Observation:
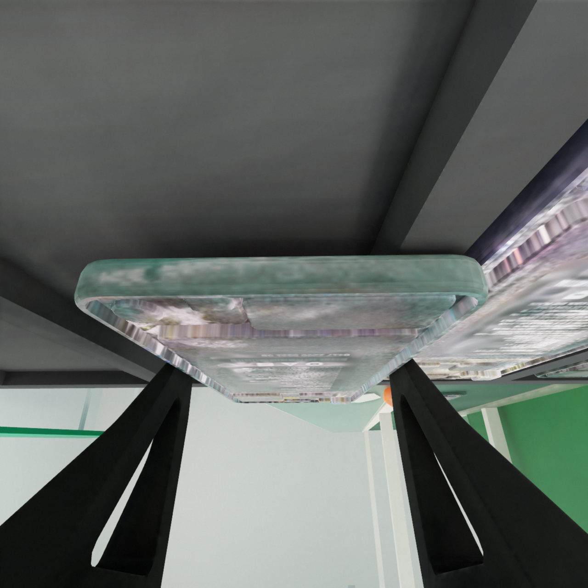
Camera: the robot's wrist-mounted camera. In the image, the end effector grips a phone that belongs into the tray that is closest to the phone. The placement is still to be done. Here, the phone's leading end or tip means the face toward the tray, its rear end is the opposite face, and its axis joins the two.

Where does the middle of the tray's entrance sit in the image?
(218, 334)
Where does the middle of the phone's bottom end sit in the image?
(290, 361)
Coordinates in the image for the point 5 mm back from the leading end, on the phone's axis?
(290, 374)
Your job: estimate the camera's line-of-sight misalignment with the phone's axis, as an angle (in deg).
77
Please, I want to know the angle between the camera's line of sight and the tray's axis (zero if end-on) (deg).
72
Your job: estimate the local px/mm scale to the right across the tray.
3.2
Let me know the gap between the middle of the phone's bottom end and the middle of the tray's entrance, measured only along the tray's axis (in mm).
2.1
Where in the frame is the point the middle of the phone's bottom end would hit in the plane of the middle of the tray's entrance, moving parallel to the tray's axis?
(290, 356)
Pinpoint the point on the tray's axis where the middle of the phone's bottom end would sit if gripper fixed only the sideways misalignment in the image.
(217, 340)
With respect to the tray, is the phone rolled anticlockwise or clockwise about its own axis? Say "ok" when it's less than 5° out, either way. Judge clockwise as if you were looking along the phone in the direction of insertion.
ok
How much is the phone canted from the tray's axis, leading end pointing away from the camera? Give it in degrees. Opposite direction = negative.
0
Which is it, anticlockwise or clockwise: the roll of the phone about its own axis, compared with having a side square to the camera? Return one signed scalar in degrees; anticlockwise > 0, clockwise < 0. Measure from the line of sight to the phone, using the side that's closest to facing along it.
1
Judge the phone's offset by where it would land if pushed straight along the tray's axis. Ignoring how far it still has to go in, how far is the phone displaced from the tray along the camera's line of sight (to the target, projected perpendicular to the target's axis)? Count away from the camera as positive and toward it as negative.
+28.3 mm
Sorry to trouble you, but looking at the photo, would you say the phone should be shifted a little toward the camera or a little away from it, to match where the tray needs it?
toward
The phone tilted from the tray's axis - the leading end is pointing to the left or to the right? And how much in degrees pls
1° right
